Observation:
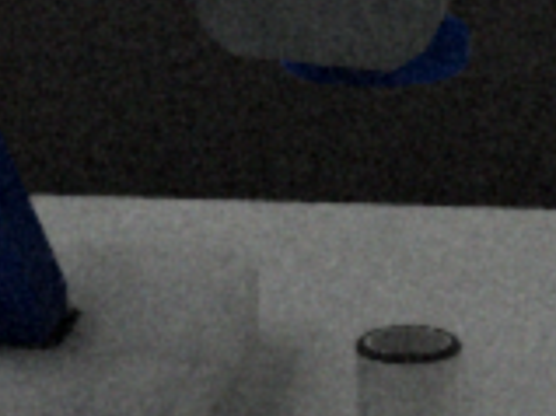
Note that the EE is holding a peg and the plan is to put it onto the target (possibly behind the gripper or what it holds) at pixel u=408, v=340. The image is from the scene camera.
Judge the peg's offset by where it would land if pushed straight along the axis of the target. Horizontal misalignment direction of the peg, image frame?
left

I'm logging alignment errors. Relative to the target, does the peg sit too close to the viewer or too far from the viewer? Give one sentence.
It sits too close to the viewer.
